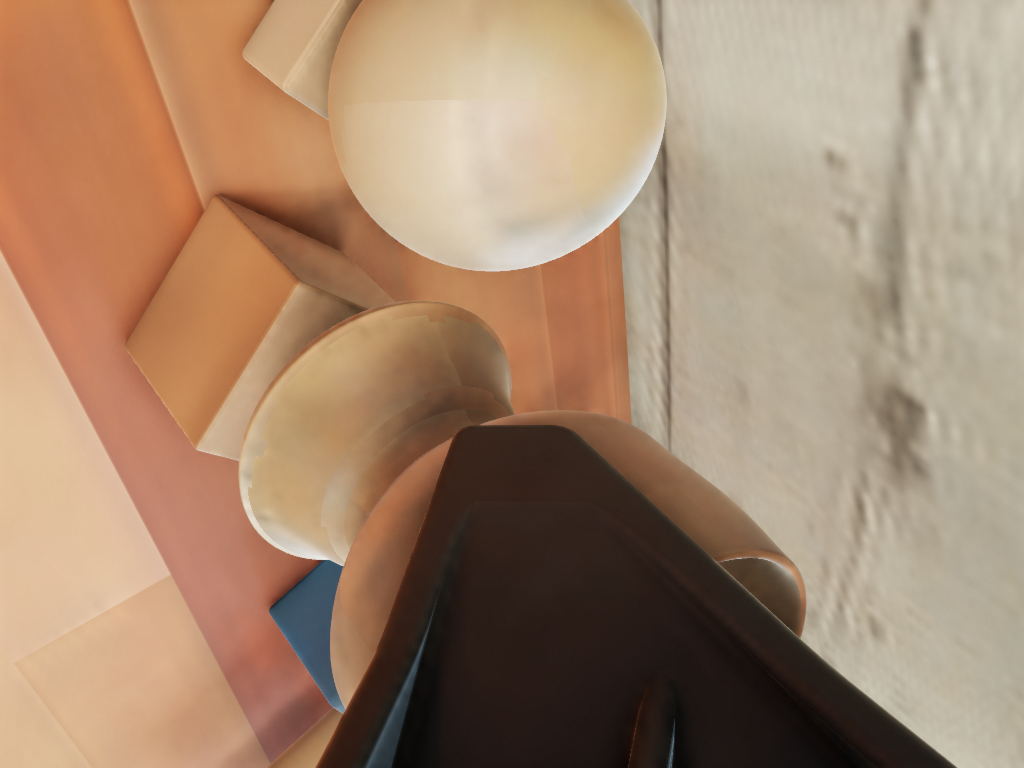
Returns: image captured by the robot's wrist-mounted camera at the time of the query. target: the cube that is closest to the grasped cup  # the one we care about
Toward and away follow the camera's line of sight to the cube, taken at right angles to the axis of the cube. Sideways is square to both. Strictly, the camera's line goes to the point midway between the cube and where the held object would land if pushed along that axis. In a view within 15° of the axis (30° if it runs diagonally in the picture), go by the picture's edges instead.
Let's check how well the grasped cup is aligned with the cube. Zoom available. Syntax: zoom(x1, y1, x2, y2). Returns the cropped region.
zoom(80, 60, 620, 600)
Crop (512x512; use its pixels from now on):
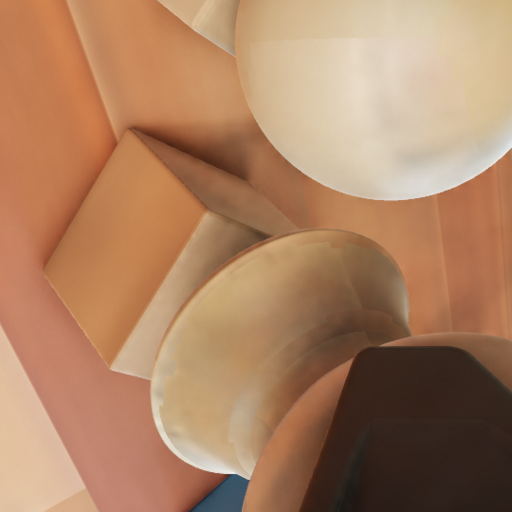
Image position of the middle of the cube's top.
(227, 315)
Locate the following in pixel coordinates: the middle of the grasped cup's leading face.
(280, 349)
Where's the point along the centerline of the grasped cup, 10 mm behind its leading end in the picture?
(316, 389)
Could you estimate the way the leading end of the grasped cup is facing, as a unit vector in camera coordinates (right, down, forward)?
[-0.56, -0.53, 0.64]
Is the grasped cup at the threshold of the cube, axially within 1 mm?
No
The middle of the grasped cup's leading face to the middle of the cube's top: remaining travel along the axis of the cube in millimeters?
18 mm
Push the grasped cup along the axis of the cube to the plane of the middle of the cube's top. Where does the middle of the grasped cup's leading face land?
(222, 283)
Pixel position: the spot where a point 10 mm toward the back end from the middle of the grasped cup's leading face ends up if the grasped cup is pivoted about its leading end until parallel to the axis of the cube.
(316, 389)
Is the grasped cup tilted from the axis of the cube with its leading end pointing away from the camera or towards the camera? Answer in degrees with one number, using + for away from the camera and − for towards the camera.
0
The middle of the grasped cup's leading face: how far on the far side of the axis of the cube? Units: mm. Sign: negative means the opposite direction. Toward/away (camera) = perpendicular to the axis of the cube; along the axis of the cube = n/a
-6
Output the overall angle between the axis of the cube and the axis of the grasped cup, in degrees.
1
